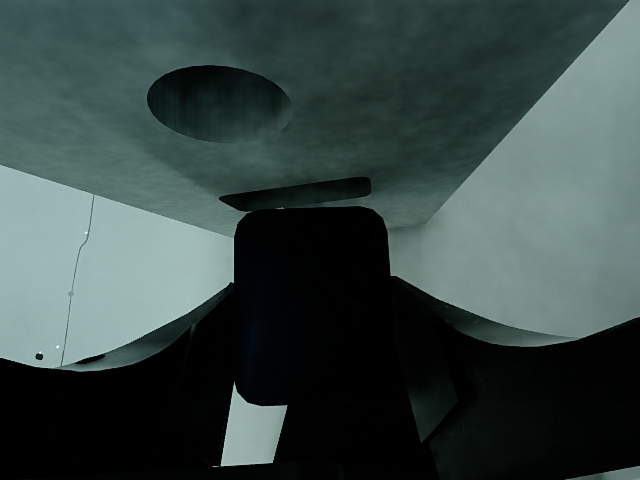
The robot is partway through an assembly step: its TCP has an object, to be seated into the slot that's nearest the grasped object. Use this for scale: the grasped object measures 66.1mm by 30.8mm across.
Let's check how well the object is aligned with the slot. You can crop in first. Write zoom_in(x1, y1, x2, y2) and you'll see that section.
zoom_in(130, 110, 470, 450)
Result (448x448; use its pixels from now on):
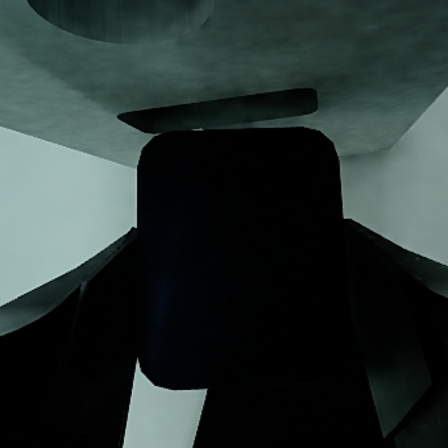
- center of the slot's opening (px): x=221, y=114
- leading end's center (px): x=238, y=135
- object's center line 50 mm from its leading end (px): x=242, y=281
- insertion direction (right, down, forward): [-0.09, -0.99, 0.15]
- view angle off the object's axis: 75.9°
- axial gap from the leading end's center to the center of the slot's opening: 7.6 mm
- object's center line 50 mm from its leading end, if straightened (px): x=250, y=280
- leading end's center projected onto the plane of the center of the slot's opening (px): x=236, y=114
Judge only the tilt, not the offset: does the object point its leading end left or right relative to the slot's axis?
right
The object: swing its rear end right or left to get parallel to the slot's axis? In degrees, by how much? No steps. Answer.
right, 3.0°
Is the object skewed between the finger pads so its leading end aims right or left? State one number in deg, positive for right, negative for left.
0.9
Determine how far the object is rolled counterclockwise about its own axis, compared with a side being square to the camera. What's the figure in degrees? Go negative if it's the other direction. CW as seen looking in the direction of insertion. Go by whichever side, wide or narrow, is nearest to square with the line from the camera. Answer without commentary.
0.3
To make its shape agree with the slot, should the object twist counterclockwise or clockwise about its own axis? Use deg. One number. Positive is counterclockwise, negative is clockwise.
10.4
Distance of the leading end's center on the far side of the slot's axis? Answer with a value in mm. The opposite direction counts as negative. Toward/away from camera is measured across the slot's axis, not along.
2.3
